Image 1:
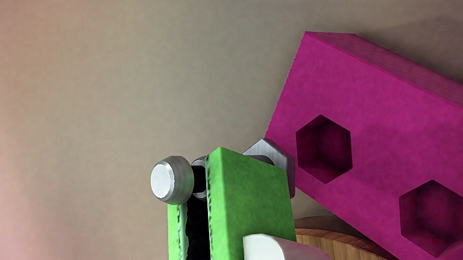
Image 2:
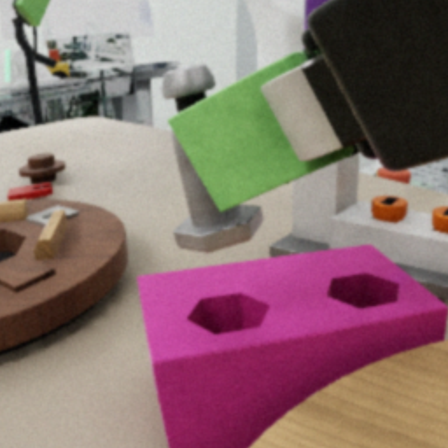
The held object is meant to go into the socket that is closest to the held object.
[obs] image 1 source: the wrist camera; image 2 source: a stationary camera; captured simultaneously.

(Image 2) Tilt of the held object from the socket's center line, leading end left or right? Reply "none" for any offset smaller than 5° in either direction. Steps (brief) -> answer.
Leading end at (221, 236)
30 mm back along its center line: (193, 112)
If it were straight, that would be at (217, 109)
The difference has a component of 24.4 px left
At about 4.47 px/mm, that's 24.4 / 4.47 = 5.5 mm
Its back end leans asin(5.5 / 30) = 11° that way, so its leading end points right
So: Right
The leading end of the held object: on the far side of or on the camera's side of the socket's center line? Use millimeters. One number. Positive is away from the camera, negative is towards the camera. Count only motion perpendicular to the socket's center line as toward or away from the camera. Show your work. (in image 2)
Image 2: leading end at (221, 236), socket at (228, 312)
Image 1: leading end at (272, 175), socket at (323, 149)
Let g be the gap along the axis, d the offset away from image 2's camera, and s the offset to the right in image 2
s ≈ -0.6 mm
In image 2 it looks 17.8 mm out along the axis: 0.88 g + 0.48 d = 17.8
In image 1 it looks 16.4 mm out along the axis: 0.51 g - 0.72 d - 0.47 s = 16.4
Solving: g = 23.4 mm, d = -5.8 mm
So: -5.8
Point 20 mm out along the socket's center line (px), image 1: (289, 160)
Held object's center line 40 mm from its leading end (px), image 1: (161, 180)
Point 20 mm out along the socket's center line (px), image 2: (224, 241)
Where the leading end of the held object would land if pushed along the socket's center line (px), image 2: (227, 323)
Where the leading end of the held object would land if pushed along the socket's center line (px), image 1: (312, 161)
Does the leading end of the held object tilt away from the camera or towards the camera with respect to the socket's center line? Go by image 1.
Towards
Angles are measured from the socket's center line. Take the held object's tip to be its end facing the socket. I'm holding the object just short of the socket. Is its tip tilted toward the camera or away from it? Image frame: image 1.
Toward the camera.
